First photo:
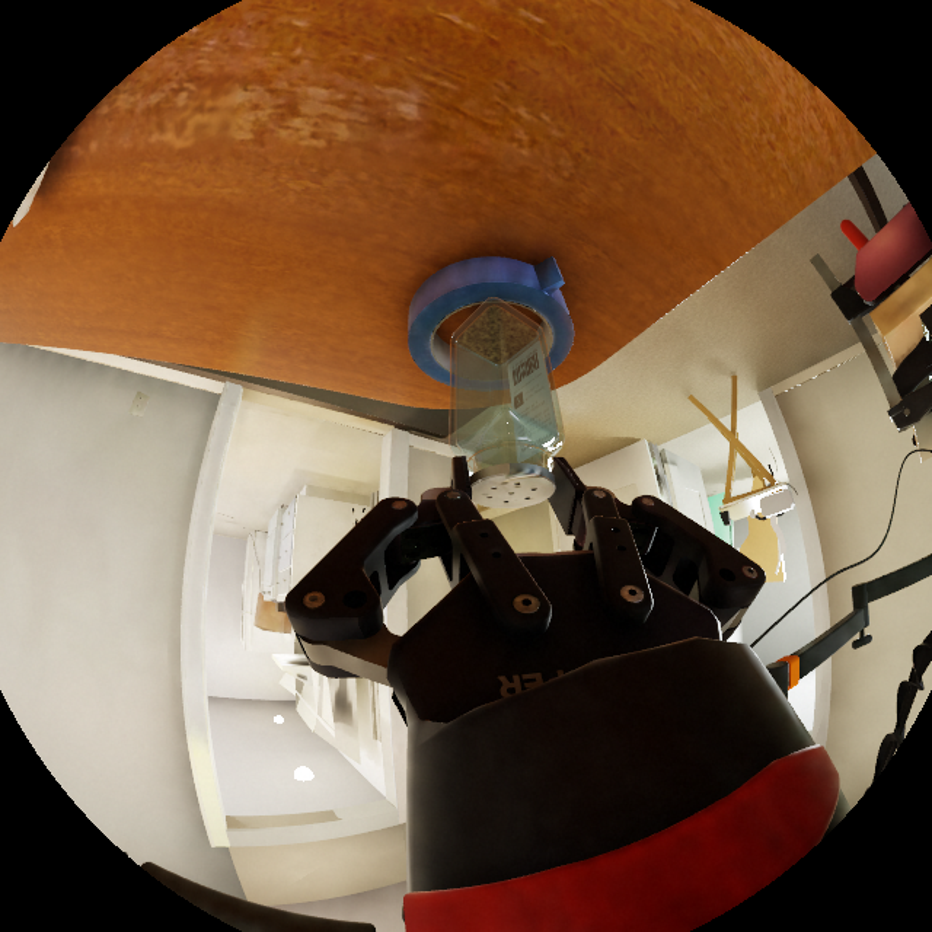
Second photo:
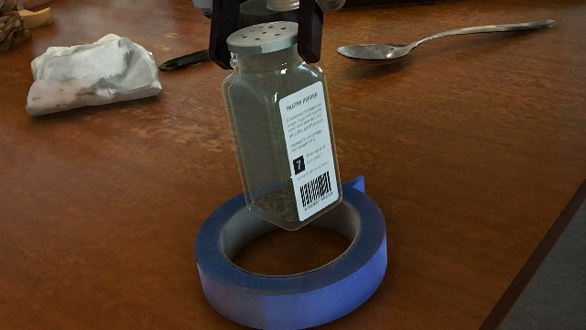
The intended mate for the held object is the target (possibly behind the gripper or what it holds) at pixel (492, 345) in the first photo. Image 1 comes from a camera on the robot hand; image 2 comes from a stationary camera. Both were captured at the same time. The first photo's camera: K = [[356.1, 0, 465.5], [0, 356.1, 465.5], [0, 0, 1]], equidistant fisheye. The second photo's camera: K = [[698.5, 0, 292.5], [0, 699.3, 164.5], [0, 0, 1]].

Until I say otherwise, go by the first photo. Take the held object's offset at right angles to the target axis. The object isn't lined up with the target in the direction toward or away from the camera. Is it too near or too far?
Too near
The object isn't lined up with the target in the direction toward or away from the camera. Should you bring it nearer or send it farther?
Farther
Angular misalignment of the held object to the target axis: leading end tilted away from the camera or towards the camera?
Away
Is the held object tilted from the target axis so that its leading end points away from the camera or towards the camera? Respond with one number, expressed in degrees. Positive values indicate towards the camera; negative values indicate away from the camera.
-5
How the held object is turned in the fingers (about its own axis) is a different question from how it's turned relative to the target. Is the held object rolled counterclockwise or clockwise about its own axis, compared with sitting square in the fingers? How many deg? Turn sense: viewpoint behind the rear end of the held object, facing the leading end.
33° clockwise
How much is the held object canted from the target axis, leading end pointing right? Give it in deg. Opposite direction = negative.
1
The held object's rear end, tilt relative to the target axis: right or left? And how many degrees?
1° left
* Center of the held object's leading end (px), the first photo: (496, 331)
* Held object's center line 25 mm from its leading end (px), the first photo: (499, 359)
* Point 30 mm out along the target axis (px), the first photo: (496, 382)
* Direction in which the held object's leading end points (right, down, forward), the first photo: [-0.01, -0.89, 0.46]
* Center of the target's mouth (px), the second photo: (288, 230)
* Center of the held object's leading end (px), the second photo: (295, 207)
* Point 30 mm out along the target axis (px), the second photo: (280, 186)
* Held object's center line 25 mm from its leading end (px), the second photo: (288, 168)
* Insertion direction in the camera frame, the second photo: [0.14, 0.84, 0.52]
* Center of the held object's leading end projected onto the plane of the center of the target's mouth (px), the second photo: (296, 211)
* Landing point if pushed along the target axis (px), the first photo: (496, 327)
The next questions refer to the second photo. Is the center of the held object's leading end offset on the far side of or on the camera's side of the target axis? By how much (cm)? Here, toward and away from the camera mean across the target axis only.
1.6 cm to the far side
